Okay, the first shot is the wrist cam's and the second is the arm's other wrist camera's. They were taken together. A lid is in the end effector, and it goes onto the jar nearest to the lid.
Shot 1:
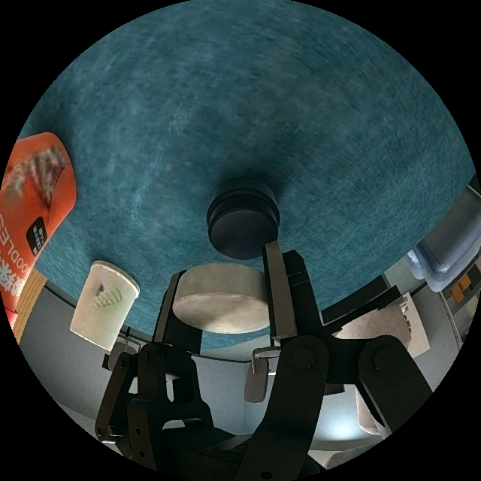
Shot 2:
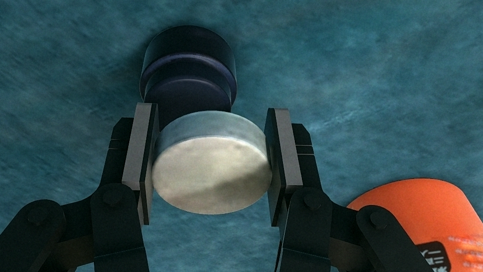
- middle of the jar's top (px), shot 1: [243, 238]
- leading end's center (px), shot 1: [226, 292]
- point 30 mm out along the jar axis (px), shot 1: [242, 293]
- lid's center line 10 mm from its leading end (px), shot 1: [225, 314]
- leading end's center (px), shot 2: [212, 152]
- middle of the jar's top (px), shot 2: [187, 112]
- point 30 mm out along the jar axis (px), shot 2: [184, 171]
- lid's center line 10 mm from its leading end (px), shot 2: [212, 174]
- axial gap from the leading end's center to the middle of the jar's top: 24.9 mm
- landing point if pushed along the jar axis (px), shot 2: [212, 104]
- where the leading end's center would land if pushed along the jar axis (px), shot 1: [229, 249]

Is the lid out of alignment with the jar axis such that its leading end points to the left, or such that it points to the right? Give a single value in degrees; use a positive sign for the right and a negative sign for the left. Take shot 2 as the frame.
0

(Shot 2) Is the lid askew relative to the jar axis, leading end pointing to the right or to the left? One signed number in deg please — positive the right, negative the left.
0

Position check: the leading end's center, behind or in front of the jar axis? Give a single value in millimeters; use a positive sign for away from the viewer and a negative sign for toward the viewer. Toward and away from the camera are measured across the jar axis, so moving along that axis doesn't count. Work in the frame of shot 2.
-4.4

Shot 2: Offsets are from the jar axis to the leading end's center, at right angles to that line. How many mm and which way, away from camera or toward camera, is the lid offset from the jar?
4.4 mm toward the camera.
